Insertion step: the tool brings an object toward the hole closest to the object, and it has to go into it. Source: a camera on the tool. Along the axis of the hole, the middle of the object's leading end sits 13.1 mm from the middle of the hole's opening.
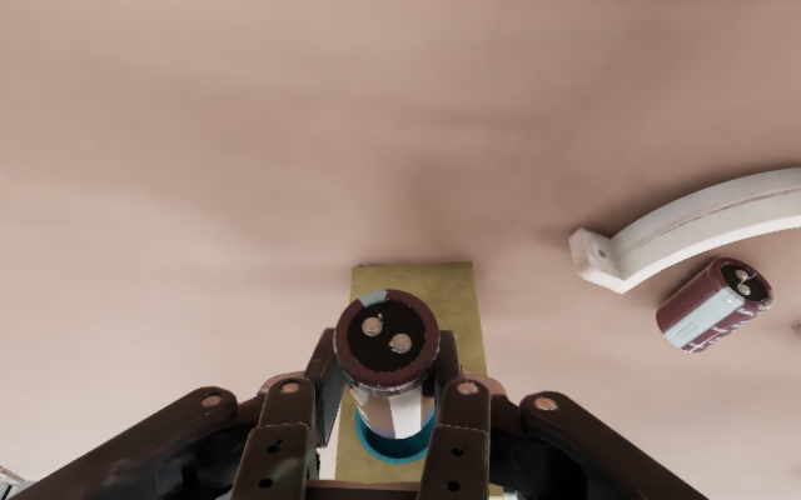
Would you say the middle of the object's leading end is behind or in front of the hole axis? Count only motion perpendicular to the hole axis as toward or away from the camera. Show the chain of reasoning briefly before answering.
Leading end at (396, 398), hole at (399, 415)
Gap along the axis ≈ 13.1 mm
Pushed straight in, it lands at (399, 411)
Its miss has a component of 4.6 px away from the viewer
Scale that way ≈ 2.4 px/mm
Offset = 4.6 / 2.4 = 1.9 mm
So: behind
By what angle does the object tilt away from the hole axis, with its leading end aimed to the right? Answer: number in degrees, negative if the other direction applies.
-1
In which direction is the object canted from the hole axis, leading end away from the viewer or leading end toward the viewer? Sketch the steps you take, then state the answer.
Leading end at (396, 398)
50 mm back along its center line: (388, 348)
If it were straight, that would be at (382, 334)
The difference has a component of 14.0 px toward the viewer
At about 2.91 px/mm, that's 14.0 / 2.91 = 4.8 mm
Its rear end leans asin(4.8 / 50) = 6° that way, so its leading end points away from the viewer
So: away
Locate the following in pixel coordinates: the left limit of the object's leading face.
(358, 408)
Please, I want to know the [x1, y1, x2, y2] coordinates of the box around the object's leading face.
[358, 361, 435, 439]
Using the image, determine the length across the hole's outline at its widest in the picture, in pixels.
82
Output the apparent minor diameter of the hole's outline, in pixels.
79
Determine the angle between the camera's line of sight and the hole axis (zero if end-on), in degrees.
21
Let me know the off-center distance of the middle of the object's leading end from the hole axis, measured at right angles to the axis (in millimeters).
1.9
